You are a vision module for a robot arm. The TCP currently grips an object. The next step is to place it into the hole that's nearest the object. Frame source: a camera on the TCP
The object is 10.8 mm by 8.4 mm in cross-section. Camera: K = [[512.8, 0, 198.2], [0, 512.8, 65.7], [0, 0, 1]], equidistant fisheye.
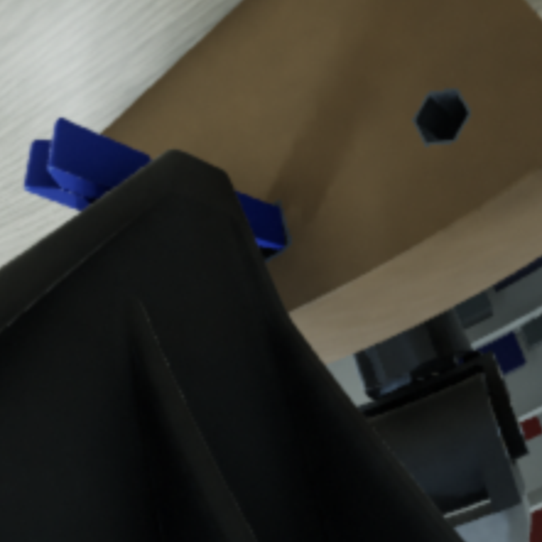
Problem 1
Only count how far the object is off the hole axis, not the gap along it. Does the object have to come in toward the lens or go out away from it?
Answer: out
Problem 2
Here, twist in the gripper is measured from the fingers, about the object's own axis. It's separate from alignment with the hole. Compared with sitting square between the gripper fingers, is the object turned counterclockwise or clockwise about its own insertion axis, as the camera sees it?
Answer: Clockwise
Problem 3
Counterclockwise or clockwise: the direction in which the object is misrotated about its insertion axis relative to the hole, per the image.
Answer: clockwise
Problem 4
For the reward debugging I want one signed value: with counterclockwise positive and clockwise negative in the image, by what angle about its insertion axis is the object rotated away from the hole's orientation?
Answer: -8.5°
